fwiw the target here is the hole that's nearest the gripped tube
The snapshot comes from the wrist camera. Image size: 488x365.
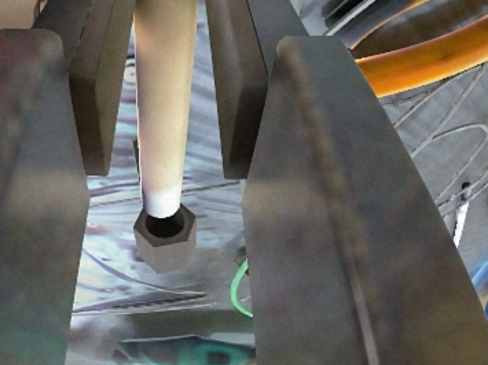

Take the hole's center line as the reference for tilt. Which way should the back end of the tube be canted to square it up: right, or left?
It should be canted left.

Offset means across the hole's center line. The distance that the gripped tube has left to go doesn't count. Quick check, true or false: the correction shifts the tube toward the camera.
True

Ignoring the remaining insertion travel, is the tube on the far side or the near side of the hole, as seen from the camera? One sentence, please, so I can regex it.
It is on the far side.

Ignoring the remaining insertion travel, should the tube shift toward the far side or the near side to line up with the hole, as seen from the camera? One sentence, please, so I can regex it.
It should shift toward the near side.

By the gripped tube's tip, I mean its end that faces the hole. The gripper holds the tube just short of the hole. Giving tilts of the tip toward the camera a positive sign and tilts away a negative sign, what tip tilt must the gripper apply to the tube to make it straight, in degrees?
+6°
